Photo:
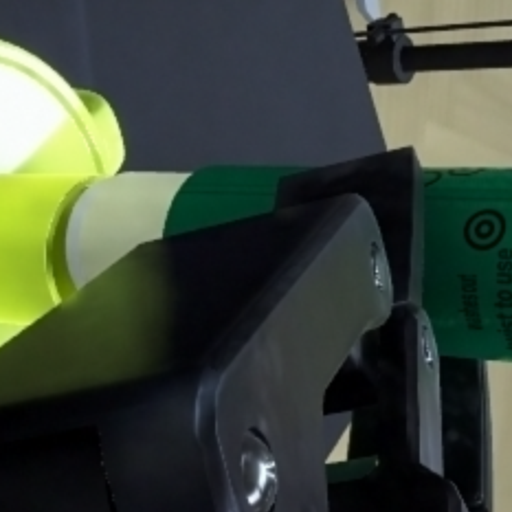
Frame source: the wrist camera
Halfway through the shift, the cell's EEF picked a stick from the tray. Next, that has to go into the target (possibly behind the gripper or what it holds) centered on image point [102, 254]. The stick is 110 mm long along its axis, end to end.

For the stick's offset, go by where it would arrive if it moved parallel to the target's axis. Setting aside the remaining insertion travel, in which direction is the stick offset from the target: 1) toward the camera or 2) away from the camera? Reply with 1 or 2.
1
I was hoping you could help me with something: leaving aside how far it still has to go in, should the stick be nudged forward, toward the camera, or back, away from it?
back
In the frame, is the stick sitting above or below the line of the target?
Above
